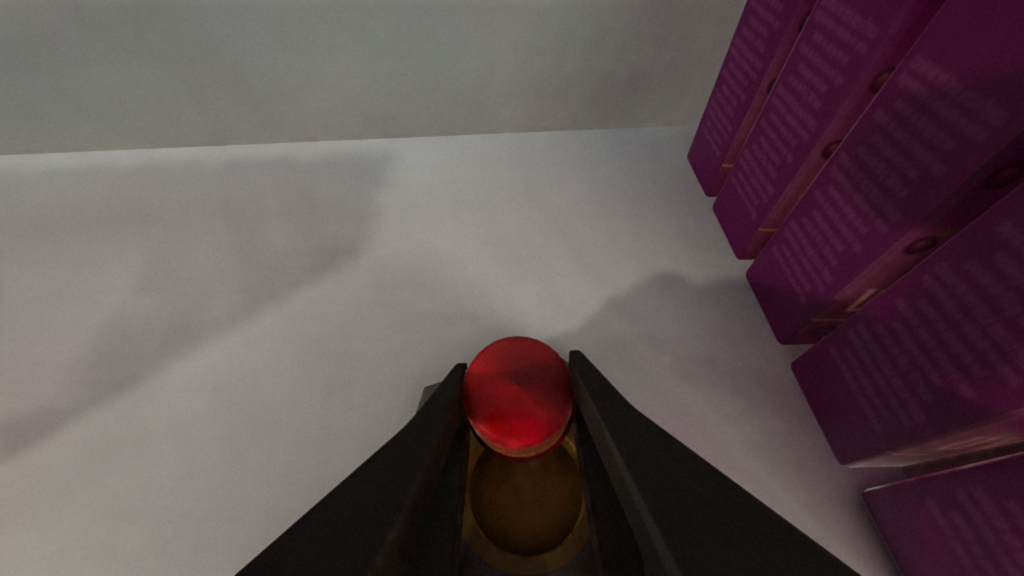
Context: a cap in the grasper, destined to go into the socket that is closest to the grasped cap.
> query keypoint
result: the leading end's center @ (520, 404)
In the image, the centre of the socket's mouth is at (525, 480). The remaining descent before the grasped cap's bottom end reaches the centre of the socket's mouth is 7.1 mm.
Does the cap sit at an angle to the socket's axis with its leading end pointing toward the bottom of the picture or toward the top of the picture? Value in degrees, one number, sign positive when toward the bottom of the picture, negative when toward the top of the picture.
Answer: -7.3
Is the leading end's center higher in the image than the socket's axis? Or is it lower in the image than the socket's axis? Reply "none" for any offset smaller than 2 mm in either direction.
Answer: higher
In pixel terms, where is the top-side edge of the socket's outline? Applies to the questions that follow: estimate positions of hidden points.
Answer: (524, 418)
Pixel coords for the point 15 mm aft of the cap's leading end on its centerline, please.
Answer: (518, 392)
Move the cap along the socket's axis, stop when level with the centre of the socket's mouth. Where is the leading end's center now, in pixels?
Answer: (520, 412)
